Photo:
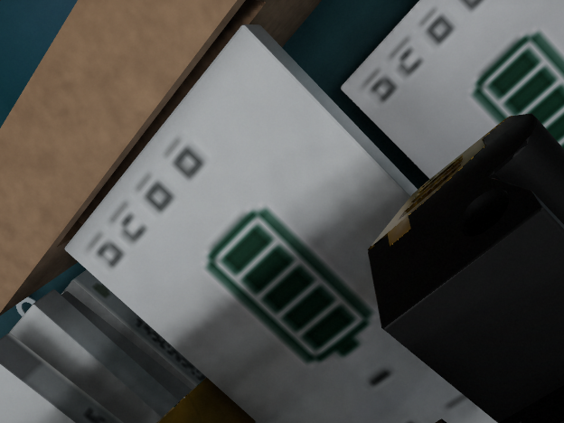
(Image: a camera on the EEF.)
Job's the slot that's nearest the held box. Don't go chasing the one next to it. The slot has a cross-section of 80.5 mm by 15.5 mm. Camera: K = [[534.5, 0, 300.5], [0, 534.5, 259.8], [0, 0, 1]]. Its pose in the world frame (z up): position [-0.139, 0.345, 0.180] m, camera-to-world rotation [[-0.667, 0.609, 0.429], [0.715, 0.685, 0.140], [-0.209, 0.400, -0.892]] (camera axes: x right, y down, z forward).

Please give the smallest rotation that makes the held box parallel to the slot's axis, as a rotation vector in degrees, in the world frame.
[0, 0, 0]
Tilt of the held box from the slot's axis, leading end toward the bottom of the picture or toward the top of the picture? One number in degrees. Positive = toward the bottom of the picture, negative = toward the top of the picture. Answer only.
0
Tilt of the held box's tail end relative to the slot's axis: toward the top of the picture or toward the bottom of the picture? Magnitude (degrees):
0 degrees
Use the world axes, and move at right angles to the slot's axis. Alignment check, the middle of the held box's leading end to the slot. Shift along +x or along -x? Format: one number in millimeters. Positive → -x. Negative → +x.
+3.6
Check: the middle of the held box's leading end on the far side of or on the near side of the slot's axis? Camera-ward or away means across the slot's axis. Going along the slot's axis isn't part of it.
far side
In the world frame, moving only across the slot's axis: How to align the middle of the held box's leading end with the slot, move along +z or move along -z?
+z
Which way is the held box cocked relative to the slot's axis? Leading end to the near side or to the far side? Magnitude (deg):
0 degrees
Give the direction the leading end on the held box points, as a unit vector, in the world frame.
[-0.01, -1.00, 0.00]
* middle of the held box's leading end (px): [153, 144]
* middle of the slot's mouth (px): [153, 134]
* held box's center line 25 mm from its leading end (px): [225, 213]
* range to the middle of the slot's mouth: 14.0 cm
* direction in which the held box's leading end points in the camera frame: [-0.71, -0.69, -0.14]
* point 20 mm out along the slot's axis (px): [213, 191]
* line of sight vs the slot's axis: 78 degrees
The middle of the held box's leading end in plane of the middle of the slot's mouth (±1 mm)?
yes
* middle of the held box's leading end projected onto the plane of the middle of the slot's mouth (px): [150, 142]
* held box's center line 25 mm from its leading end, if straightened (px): [225, 213]
